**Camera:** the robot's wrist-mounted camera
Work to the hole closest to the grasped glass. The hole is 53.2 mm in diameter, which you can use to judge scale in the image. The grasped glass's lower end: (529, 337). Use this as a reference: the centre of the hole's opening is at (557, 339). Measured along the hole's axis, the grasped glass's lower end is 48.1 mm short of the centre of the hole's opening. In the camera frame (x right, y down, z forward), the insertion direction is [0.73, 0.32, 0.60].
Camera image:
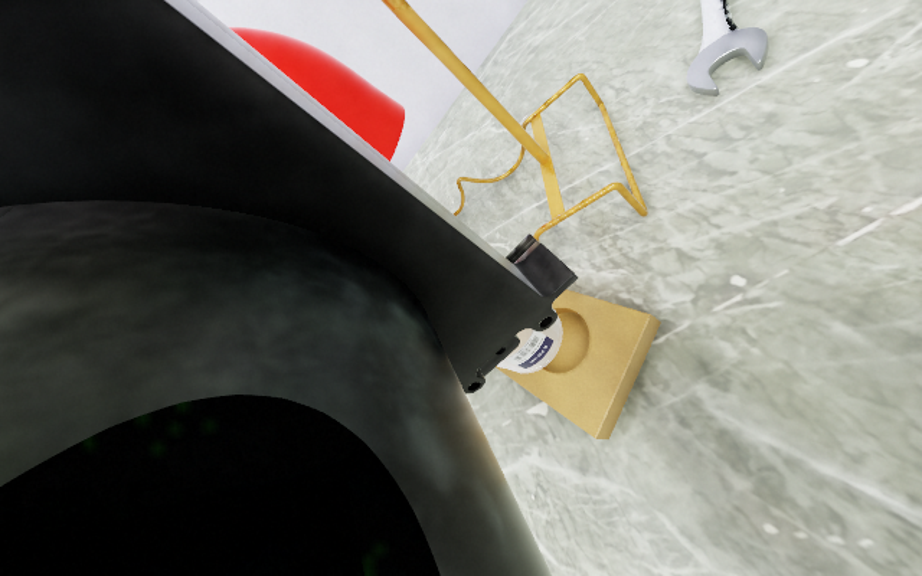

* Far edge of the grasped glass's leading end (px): (504, 327)
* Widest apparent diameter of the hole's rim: 67 px
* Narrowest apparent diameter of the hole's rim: 59 px
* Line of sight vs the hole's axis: 33°
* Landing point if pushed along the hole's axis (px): (566, 351)

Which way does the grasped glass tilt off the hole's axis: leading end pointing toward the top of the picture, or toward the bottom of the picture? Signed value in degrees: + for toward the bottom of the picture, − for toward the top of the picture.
8

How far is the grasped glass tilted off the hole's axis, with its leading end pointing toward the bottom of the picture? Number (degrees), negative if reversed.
8

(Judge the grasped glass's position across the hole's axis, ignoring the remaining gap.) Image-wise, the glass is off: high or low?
Low

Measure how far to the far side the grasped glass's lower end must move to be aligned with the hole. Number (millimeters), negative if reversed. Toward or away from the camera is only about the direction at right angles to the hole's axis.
11.3

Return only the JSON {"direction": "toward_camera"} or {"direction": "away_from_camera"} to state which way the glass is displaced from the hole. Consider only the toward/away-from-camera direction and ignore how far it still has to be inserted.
{"direction": "toward_camera"}
